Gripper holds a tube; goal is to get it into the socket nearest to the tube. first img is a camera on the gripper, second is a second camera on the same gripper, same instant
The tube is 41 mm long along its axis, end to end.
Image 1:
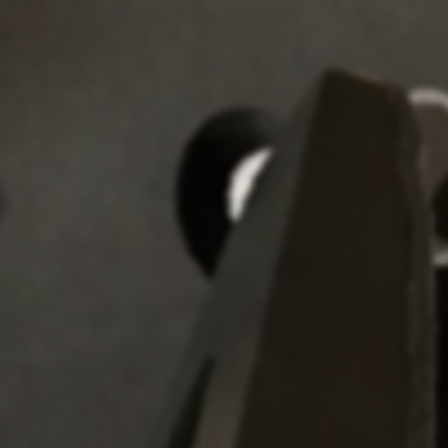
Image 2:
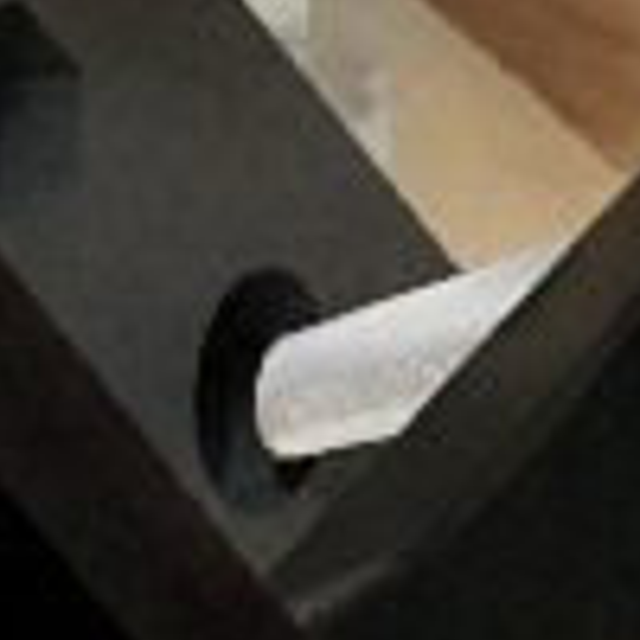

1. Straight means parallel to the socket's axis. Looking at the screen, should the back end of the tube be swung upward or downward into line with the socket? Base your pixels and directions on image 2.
downward

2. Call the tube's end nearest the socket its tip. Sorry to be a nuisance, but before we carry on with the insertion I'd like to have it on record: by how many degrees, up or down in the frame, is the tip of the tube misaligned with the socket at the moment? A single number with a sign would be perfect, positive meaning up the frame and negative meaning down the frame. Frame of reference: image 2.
-8°

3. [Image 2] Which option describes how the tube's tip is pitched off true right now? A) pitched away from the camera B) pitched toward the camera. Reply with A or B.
A

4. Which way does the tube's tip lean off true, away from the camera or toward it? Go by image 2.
Away

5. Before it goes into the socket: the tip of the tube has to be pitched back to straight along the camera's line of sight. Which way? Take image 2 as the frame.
Toward the lens
